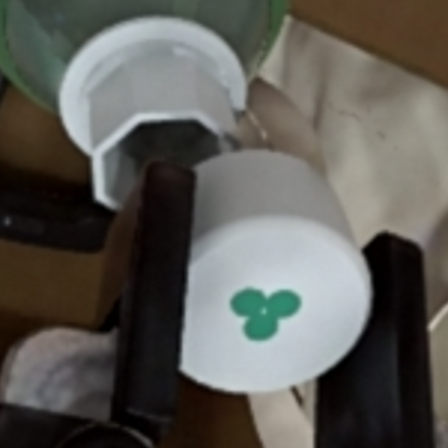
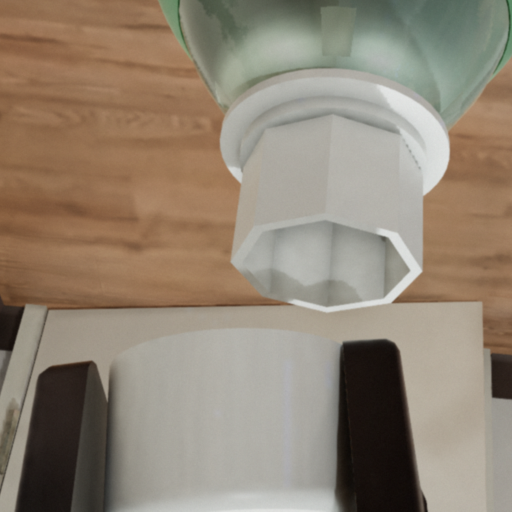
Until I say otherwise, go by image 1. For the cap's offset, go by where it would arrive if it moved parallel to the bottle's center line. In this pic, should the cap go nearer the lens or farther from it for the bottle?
Nearer

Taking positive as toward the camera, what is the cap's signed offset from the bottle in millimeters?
-4.2 mm

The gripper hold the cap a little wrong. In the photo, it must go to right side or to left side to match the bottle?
Left side

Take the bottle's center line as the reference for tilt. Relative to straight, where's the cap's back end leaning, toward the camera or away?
It's leaning toward the camera.

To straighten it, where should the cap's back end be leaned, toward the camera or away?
It should be leaned away from the camera.
